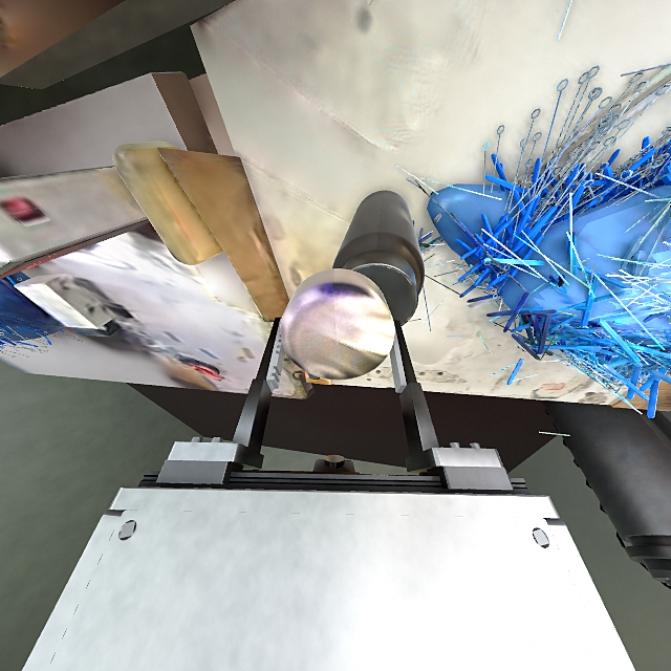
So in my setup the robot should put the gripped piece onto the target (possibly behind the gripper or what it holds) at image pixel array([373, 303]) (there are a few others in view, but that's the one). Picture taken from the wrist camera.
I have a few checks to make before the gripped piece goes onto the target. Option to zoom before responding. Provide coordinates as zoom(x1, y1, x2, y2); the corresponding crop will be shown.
zoom(220, 180, 480, 440)
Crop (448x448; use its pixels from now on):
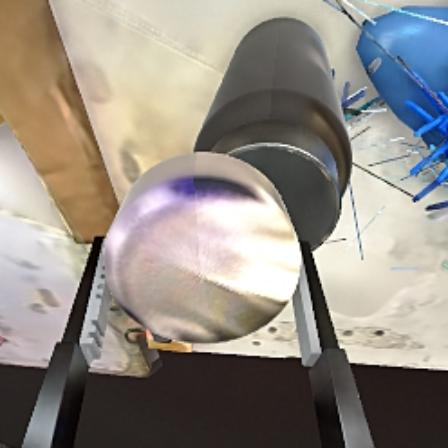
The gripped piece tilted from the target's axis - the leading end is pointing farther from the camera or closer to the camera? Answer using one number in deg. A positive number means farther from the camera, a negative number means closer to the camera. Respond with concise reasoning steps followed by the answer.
Leading end at [202, 237]
20 mm back along its center line: [201, 265]
If it were straight, that would be at [193, 271]
The difference has a component of 6.9 px closer to the camera
At about 1.97 px/mm, that's 6.9 / 1.97 = 3.5 mm
Its tail end leans asin(3.5 / 20) = 10° that way, so its leading end points farther from the camera
=> 10
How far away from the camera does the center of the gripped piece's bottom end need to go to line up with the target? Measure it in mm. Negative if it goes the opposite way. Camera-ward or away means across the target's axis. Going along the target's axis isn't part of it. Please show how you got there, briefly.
Leading end at [202, 237], target at [264, 212]
Gap along the axis ≈ 13.1 mm
Pushed straight on, it lands at [208, 218]
Its miss has a component of 15.7 px farther from the camera
Scale that way ≈ 1.96 px/mm
Offset = 15.7 / 1.96 = 8.0 mm
=> -8.0
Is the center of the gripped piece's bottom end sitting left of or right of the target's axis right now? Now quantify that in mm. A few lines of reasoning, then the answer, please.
Leading end at [202, 237], target at [264, 212]
Gap along the axis ≈ 13.1 mm
Pushed straight on, it lands at [208, 218]
Its miss has a component of 54.3 px left
Scale that way ≈ 2.39 px/mm
Offset = 54.3 / 2.39 = 22.7 mm
=> 22.7 mm left
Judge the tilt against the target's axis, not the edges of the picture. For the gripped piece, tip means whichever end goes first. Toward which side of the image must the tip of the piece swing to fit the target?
Right
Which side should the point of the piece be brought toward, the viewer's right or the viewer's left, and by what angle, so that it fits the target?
The viewer's right, 8°
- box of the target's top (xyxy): [194, 143, 342, 265]
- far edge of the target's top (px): [251, 264]
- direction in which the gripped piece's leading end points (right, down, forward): [0.03, -0.57, 0.82]
